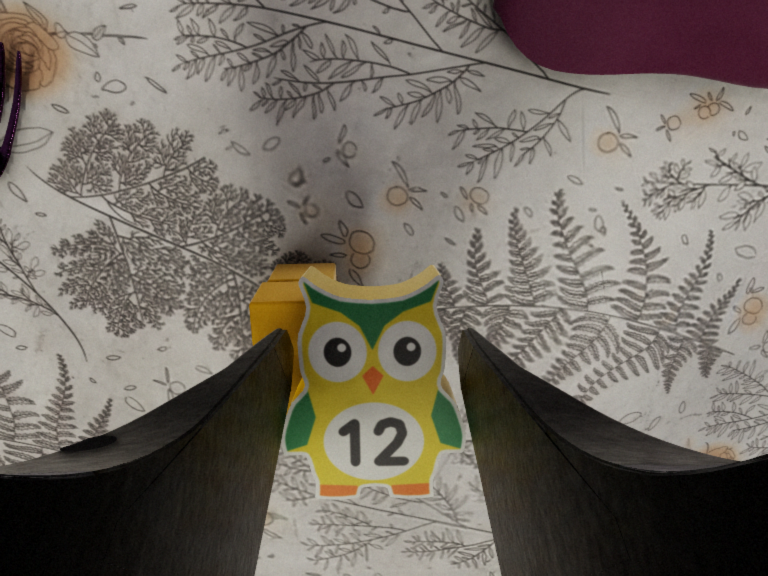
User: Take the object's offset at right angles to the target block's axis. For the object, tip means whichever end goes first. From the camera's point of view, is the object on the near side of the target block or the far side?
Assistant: The near side.
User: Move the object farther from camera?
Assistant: Yes
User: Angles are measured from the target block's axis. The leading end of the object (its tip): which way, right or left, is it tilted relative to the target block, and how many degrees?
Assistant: Right, 4°
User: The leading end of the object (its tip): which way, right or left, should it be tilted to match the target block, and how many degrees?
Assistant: Left, 4°
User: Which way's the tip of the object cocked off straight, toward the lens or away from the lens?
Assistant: Away
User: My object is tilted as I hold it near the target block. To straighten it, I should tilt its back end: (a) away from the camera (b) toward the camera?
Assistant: a
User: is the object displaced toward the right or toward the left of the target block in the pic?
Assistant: toward the right
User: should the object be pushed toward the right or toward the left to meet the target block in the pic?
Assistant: toward the left
